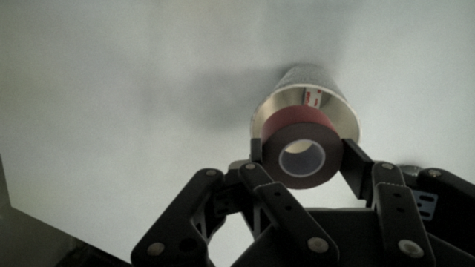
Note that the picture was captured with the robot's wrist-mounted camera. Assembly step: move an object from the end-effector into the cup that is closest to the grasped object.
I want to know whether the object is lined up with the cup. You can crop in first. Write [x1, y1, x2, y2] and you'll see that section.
[160, 0, 400, 240]
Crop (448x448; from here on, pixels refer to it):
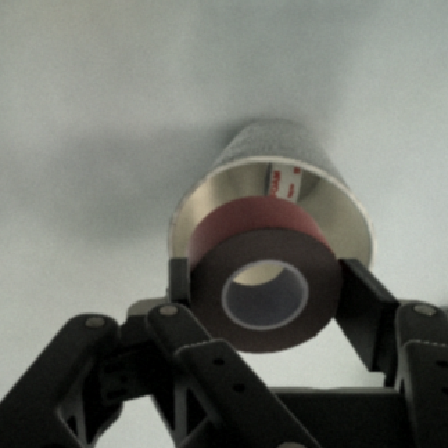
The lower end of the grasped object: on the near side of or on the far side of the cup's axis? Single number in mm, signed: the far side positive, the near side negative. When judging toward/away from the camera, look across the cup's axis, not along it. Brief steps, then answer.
Leading end at (254, 258), cup at (266, 252)
Gap along the axis ≈ 26.0 mm
Pushed straight in, it lands at (257, 230)
Its miss has a component of 21.0 px to the near side
Scale that way ≈ 2.06 px/mm
Offset = 21.0 / 2.06 = 10.2 mm
Answer: -10.2
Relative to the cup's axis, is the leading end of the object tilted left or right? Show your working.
Leading end at (254, 258)
20 mm back along its center line: (262, 287)
If it were straight, that would be at (250, 284)
The difference has a component of 12.3 px right
At about 2.93 px/mm, that's 12.3 / 2.93 = 4.2 mm
Its tail end leans asin(4.2 / 20) = 12° that way, so its leading end points left
Answer: left
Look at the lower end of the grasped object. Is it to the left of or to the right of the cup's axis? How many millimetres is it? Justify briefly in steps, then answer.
Leading end at (254, 258), cup at (266, 252)
Gap along the axis ≈ 26.0 mm
Pushed straight in, it lands at (257, 230)
Its miss has a component of 10.5 px left
Scale that way ≈ 2.36 px/mm
Offset = 10.5 / 2.36 = 4.4 mm
Answer: left, 4.4 mm
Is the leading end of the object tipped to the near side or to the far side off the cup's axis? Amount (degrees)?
near side, 3°
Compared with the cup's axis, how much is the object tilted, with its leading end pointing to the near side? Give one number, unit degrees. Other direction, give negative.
3
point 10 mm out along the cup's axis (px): (265, 263)
